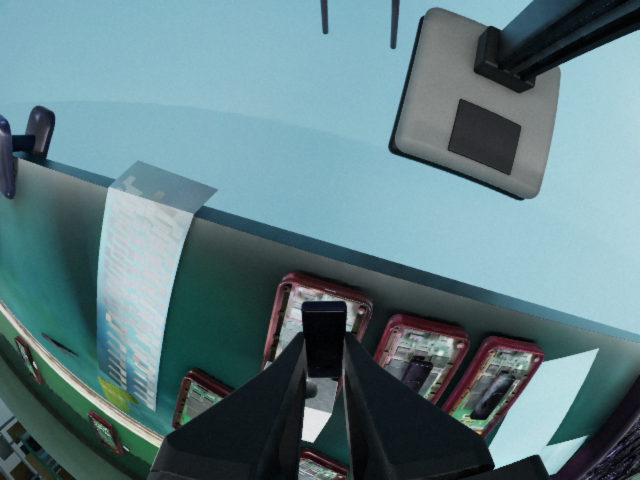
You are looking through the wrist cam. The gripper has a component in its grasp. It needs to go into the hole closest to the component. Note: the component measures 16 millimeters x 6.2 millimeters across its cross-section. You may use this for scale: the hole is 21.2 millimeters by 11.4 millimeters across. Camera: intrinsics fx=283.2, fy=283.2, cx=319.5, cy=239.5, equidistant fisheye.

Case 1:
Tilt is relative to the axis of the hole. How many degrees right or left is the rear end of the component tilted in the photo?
12° left.

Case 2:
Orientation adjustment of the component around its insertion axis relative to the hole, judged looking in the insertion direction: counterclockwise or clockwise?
clockwise

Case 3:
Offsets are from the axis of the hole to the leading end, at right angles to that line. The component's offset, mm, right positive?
10 mm

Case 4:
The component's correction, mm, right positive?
-10 mm

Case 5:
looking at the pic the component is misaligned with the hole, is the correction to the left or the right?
to the left
